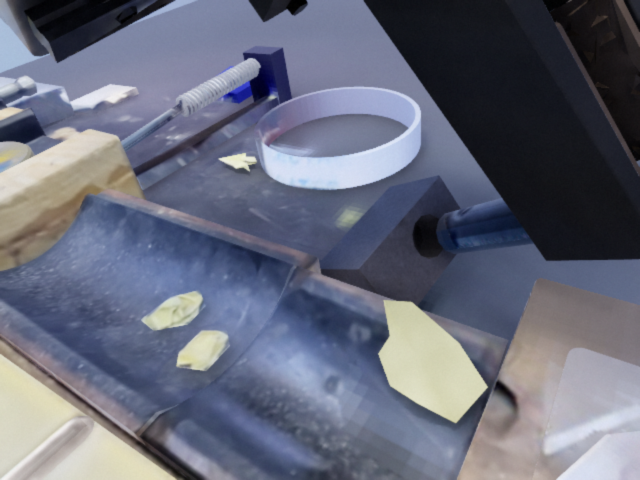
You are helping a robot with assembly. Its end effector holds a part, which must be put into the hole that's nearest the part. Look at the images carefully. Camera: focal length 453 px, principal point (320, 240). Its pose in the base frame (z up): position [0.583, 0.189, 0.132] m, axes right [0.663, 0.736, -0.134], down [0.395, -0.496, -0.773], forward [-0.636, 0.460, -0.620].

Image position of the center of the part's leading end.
(454, 232)
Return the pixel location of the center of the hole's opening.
(429, 236)
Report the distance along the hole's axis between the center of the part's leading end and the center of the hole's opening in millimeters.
4.3 mm
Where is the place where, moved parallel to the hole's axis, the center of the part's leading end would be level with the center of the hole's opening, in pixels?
(444, 233)
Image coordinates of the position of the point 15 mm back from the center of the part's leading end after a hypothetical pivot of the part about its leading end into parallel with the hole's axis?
(491, 229)
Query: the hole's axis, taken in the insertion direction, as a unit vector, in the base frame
[-0.86, 0.00, -0.50]
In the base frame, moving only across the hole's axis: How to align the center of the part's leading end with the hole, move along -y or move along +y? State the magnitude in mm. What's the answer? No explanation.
6.6 mm -y
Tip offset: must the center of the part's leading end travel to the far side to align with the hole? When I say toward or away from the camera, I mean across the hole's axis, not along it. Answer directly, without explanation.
no
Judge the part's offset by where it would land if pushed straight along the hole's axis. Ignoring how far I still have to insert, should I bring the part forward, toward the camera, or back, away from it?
I should bring it forward.
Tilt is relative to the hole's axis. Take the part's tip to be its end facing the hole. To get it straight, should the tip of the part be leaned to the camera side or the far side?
Lean it 10° to the camera side.
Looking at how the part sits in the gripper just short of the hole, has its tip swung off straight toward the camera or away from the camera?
Its tip has swung 10° away from the camera.
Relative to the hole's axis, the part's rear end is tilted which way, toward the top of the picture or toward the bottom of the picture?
up
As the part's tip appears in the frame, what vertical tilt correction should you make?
Tip tilted up
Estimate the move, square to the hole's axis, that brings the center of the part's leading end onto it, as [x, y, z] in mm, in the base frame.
[-1.3, -6.6, 2.2]
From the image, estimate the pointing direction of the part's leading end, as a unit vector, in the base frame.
[-0.78, 0.13, -0.62]
